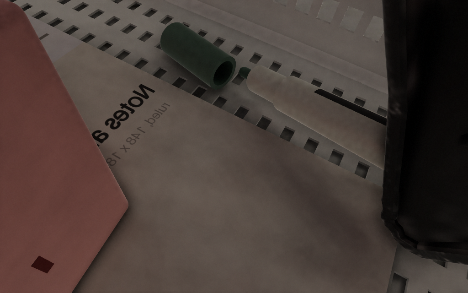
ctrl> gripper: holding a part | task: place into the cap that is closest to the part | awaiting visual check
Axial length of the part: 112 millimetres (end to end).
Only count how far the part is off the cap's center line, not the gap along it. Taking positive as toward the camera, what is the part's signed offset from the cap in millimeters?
-5 mm
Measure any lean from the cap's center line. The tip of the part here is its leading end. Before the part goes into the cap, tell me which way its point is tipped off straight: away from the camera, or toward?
Away
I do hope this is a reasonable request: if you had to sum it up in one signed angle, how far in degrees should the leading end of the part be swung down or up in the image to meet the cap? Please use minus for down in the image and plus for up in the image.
+5°
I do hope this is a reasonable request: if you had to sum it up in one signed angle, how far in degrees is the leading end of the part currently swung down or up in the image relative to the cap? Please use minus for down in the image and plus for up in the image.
-5°
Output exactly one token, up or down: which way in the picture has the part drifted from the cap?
up
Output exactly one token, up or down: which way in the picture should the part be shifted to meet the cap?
down
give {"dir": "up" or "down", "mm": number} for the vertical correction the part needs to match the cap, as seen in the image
{"dir": "down", "mm": 5}
